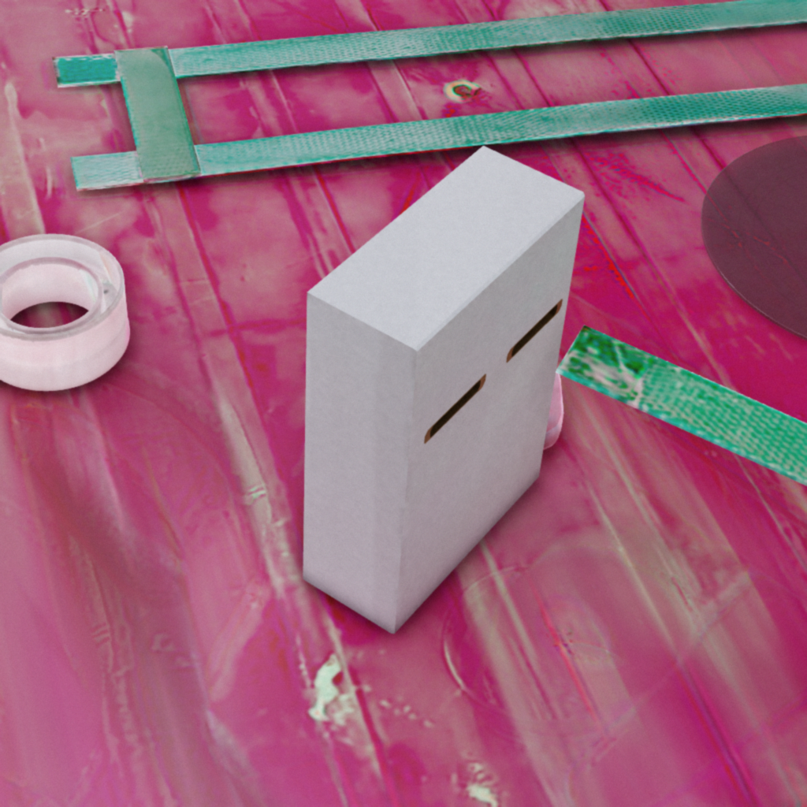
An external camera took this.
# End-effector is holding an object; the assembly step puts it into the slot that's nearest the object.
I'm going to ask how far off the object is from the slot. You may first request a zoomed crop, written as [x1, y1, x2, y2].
[387, 200, 807, 620]
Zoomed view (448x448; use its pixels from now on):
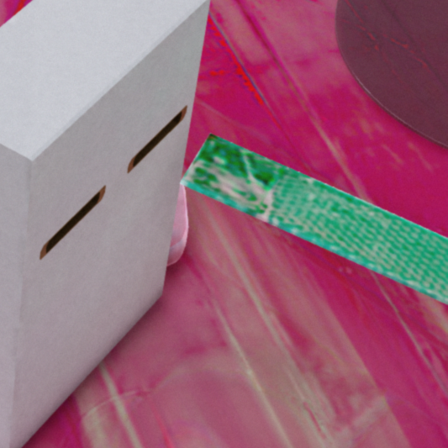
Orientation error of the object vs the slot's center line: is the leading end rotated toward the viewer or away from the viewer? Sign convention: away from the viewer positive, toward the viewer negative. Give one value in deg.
-12
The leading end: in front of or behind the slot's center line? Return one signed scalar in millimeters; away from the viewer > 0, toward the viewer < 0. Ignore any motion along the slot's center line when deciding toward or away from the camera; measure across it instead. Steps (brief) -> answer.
Leading end at (195, 157), slot at (157, 138)
Gap along the axis ≈ 8.7 mm
Pushed straight in, it lands at (157, 138)
Its miss has a component of 0.0 px away from the viewer
Scale that way ≈ 1.7 px/mm
Offset = 0.0 / 1.7 = 0.0 mm
Final answer: 0.0
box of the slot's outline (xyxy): [132, 110, 182, 168]
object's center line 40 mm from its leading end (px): (383, 248)
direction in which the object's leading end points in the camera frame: [-0.88, -0.44, 0.18]
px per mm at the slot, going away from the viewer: 1.7
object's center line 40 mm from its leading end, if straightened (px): (377, 250)
